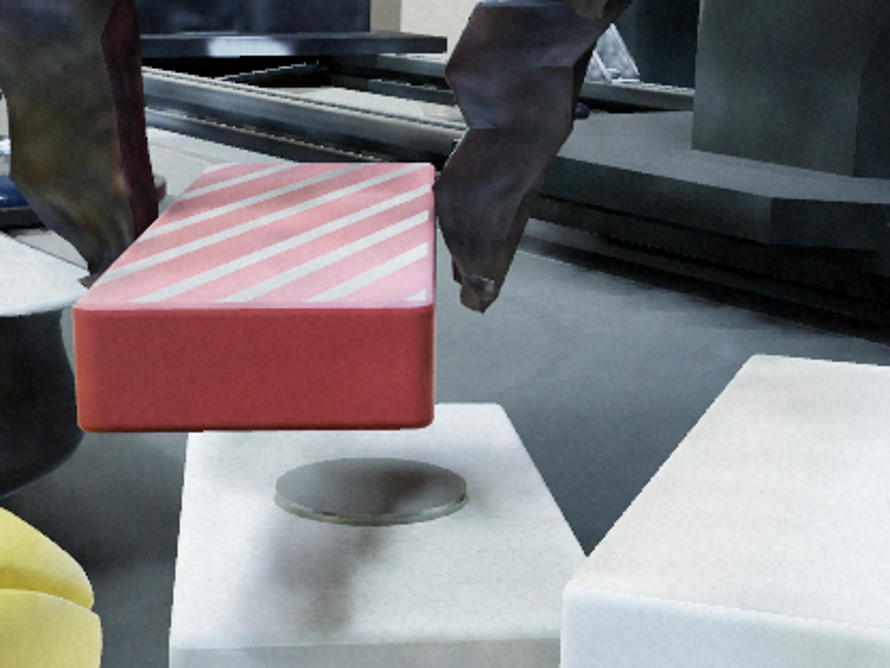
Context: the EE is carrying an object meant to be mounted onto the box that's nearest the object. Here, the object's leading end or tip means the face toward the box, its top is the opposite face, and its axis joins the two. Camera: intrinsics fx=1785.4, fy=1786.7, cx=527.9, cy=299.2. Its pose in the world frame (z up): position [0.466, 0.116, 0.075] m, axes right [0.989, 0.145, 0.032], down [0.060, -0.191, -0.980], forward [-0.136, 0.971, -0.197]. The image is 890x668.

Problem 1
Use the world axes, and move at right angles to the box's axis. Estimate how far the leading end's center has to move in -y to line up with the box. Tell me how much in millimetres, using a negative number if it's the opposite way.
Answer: -8
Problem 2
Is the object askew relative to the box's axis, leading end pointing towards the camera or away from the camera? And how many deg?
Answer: 0 deg
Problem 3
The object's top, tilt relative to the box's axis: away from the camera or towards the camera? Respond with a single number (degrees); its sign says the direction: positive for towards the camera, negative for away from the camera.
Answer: 0
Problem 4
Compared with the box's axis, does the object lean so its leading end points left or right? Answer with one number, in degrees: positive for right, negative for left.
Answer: 2
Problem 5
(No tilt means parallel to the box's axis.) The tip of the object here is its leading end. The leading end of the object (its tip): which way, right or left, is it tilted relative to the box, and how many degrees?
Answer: Right, 2°
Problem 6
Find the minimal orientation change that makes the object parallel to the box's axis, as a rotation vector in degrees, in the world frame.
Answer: [-1, 2, 0]
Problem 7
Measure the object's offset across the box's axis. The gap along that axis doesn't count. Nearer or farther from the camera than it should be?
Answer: nearer
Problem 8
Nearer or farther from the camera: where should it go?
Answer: farther
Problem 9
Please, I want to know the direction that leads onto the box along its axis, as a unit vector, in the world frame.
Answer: [0.00, 0.00, -1.00]
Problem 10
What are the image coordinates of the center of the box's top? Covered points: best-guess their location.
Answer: [373, 485]
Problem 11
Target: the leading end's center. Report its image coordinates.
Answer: [297, 318]
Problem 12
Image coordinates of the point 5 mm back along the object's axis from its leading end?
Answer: [295, 263]
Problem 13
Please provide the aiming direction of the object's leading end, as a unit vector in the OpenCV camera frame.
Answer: [0.00, 0.98, 0.20]
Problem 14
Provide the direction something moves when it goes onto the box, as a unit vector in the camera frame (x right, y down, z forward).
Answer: [-0.03, 0.98, 0.20]
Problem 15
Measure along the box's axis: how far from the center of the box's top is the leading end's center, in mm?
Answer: 18 mm
